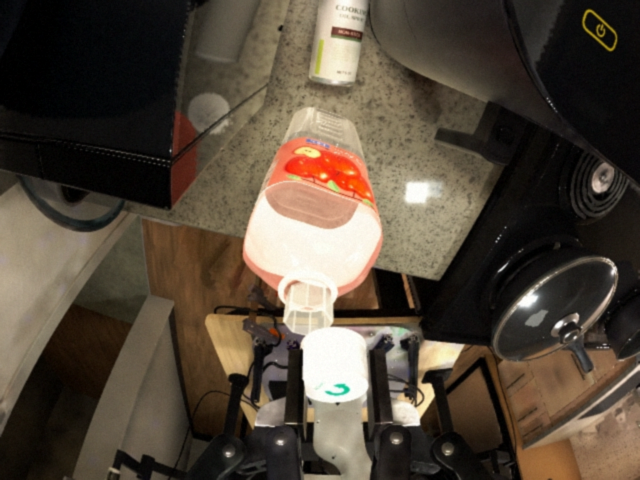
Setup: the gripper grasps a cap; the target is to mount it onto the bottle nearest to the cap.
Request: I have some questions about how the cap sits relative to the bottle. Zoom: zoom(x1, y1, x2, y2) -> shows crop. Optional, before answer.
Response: zoom(250, 260, 430, 440)
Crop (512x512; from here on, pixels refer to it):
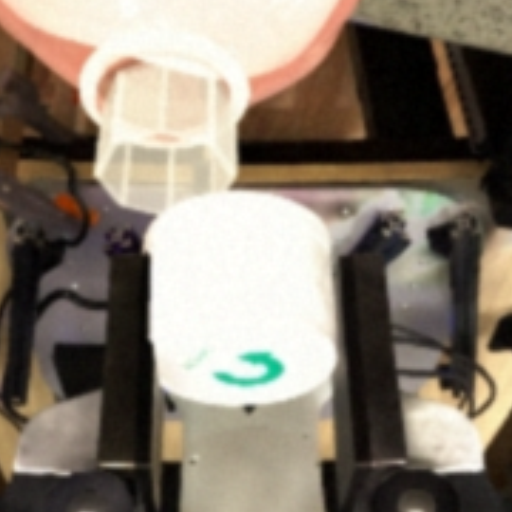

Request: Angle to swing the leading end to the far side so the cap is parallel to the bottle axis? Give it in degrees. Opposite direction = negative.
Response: -1

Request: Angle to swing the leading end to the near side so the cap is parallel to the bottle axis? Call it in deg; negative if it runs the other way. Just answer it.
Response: +1

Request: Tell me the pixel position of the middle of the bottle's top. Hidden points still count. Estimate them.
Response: (165, 175)

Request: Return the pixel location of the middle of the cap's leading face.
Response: (237, 247)

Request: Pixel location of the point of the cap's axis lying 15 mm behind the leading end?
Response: (237, 323)

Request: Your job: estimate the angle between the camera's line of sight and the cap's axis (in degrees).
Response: 54

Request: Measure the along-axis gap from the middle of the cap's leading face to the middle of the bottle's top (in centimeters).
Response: 1.44

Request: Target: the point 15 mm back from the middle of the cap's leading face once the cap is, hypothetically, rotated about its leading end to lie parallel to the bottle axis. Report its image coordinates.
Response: (238, 324)

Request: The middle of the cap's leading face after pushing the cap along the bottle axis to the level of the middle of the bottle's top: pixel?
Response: (236, 181)

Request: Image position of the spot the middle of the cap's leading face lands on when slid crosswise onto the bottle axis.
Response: (162, 241)
